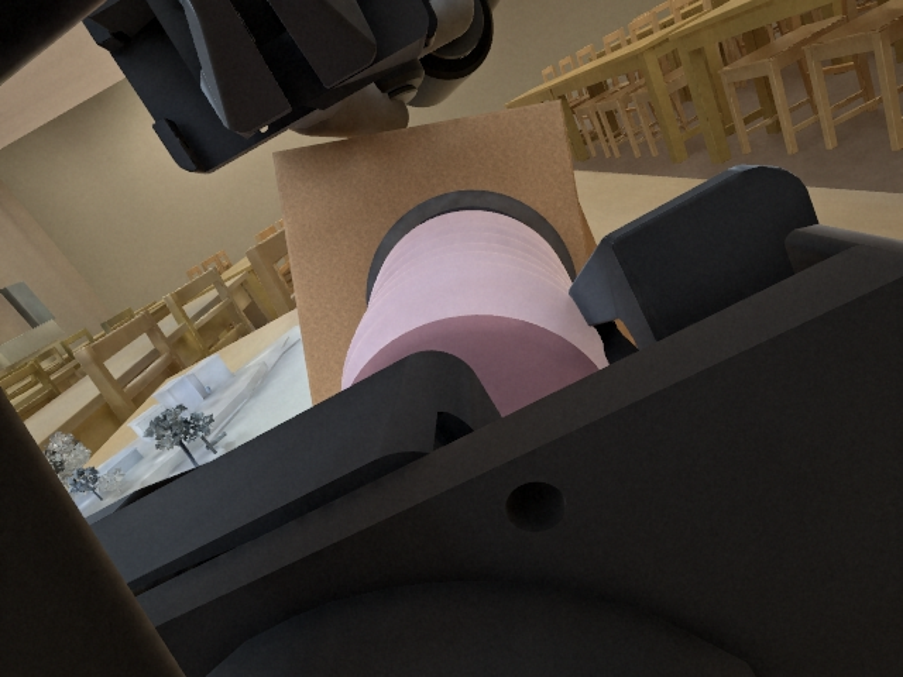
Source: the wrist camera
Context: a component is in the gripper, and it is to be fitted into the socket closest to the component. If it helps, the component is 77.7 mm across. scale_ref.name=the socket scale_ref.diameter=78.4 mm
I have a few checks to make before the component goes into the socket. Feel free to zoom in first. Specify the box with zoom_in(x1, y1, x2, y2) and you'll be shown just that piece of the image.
zoom_in(260, 180, 660, 580)
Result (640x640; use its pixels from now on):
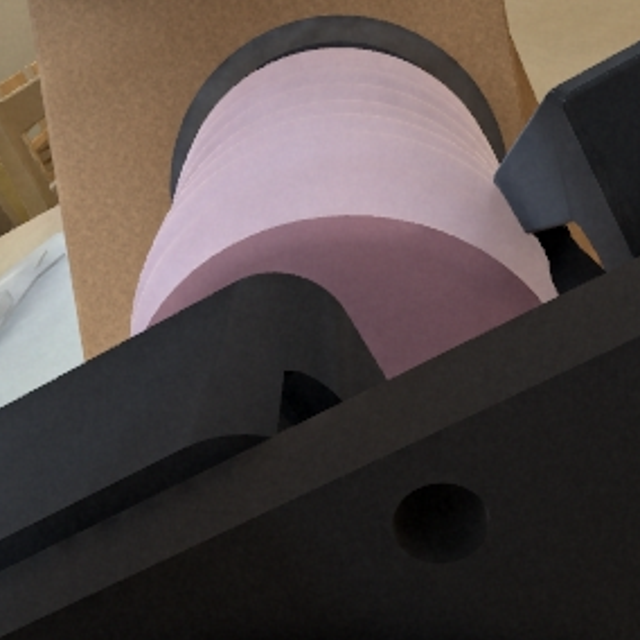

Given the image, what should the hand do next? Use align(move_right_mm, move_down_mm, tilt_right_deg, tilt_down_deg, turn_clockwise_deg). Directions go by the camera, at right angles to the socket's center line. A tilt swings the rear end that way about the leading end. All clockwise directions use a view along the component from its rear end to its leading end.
align(-0.2, -8.4, 0, -22, 0)

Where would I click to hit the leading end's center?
x=338, y=208

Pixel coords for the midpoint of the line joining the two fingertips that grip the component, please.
x=337, y=306

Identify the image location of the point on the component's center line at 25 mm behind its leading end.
x=338, y=243

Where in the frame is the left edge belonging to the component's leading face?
x=183, y=208

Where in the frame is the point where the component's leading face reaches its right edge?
x=497, y=208

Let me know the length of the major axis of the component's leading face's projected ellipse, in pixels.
314 px

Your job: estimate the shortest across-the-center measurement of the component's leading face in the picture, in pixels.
300 px

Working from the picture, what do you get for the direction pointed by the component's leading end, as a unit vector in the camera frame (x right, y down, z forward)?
[0.04, -0.36, 0.93]

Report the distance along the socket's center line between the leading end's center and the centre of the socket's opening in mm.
Unclear from nearly end-on: probably 16 to 40 mm. A side view would help.

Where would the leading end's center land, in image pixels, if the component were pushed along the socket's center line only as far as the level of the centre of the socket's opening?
x=338, y=214

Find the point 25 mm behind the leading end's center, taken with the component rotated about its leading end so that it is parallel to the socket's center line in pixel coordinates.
x=338, y=199
